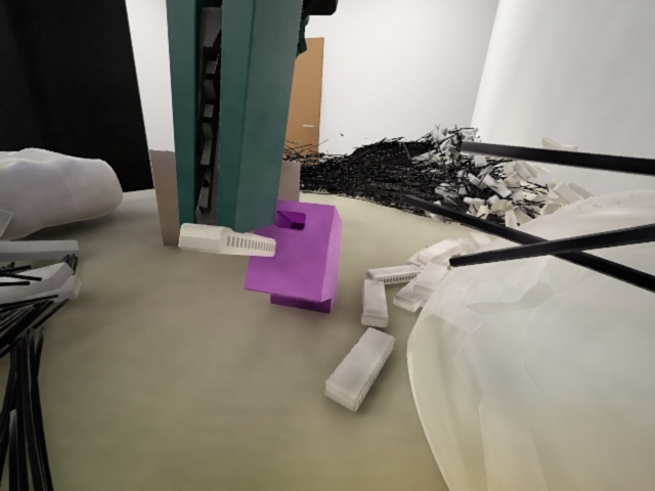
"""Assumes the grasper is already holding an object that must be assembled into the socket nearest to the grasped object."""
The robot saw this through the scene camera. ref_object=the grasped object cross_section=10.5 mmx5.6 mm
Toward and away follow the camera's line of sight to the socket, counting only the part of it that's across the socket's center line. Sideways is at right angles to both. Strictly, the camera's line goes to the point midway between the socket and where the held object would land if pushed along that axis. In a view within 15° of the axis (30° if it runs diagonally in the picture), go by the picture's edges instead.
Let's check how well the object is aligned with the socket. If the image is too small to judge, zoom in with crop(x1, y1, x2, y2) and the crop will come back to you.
crop(180, 160, 350, 330)
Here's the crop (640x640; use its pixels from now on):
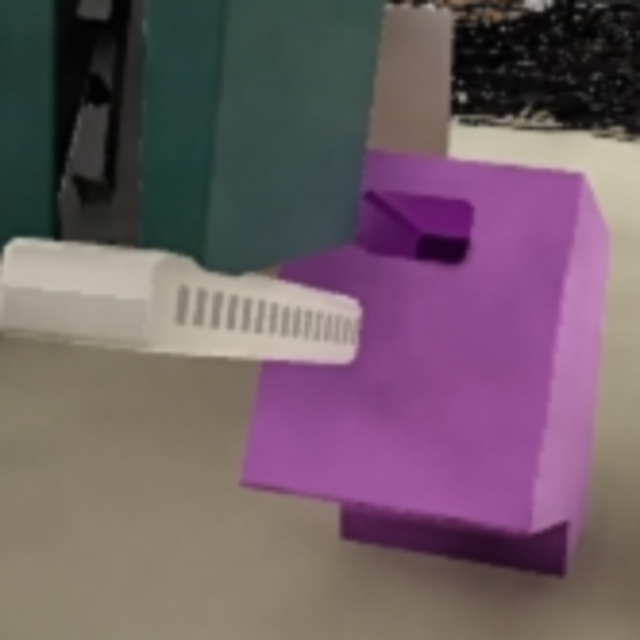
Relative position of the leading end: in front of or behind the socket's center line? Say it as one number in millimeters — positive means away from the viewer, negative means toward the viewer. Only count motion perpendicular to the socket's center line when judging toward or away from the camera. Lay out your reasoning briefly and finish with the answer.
Leading end at [303, 326], socket at [413, 226]
Gap along the axis ≈ 7.7 mm
Pushed straight in, it lands at [335, 337]
Its miss has a component of 13.1 px away from the viewer
Scale that way ≈ 10.14 px/mm
Offset = 13.1 / 10.14 = 1.3 mm
=> 1.3
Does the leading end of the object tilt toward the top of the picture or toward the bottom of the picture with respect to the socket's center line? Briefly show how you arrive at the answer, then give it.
Leading end at [303, 326]
30 mm back along its center line: [99, 296]
If it were straight, that would be at [102, 258]
The difference has a component of 34.5 px toward the bottom of the picture
At about 17.56 px/mm, that's 34.5 / 17.56 = 2.0 mm
Its rear end leans asin(2.0 / 30) = 4° that way, so its leading end points toward the top of the picture
=> up
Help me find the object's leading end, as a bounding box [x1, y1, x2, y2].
[242, 288, 366, 365]
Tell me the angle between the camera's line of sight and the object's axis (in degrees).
22
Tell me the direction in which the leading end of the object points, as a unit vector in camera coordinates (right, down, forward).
[0.15, 0.06, 0.99]
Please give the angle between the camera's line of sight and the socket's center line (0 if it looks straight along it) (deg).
21
